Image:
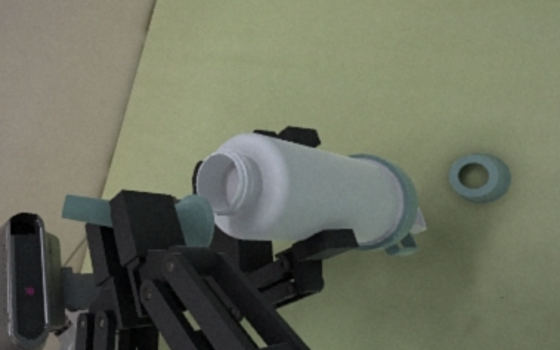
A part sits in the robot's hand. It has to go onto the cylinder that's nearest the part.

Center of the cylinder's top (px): (216, 181)
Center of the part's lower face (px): (192, 226)
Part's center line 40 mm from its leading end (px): (85, 209)
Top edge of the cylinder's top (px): (220, 150)
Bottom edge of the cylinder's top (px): (213, 213)
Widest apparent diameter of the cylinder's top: 63 px
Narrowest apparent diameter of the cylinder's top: 46 px
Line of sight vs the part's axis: 49.6 degrees
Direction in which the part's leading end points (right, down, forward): [0.79, 0.22, 0.58]

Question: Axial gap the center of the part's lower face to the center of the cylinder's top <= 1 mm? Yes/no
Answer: No
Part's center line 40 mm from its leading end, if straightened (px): (87, 220)
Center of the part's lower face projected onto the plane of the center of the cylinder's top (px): (226, 228)
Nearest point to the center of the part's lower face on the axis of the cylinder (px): (183, 176)

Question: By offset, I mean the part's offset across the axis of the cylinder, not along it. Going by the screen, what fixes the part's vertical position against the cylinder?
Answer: Bring it higher

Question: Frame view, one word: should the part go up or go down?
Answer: up

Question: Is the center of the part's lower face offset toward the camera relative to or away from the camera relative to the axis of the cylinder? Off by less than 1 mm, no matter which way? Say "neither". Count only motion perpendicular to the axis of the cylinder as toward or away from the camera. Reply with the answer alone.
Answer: Toward

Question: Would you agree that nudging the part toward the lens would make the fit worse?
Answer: Yes

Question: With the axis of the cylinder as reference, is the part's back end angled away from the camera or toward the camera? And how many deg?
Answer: Away, 3.5 degrees

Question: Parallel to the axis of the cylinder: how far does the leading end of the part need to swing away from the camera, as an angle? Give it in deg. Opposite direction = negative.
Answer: 3.5

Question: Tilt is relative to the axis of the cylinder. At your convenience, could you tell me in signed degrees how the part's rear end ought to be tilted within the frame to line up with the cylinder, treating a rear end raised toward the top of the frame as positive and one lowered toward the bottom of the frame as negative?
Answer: -4.0°
